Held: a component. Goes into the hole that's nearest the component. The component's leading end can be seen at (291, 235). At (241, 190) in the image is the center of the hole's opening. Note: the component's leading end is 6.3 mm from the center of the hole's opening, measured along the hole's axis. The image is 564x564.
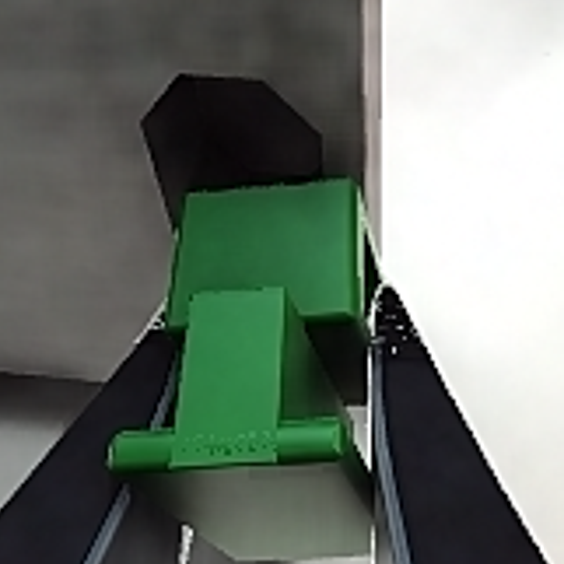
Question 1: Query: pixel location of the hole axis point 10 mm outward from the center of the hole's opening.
(225, 252)
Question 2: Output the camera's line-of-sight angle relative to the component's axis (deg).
62
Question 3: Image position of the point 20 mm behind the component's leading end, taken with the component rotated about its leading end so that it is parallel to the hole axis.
(263, 381)
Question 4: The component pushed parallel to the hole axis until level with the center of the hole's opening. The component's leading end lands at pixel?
(298, 196)
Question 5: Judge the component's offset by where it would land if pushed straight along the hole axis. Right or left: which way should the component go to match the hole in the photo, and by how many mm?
Left, 8.0 mm
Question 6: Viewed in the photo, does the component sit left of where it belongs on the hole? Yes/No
No
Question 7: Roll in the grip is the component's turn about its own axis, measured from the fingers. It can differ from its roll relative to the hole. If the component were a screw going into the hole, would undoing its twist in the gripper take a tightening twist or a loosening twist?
It would take a tightening twist of 8 degrees.
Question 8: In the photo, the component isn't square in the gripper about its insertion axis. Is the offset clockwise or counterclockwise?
Counterclockwise
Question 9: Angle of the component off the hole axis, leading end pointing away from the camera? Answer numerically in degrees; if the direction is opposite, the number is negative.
-4
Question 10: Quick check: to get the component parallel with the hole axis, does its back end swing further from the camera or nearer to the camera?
nearer
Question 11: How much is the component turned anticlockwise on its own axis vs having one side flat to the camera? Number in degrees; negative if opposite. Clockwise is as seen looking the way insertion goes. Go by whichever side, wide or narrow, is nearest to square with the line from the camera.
+13
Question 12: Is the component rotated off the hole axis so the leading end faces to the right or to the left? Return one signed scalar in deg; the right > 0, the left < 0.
-7
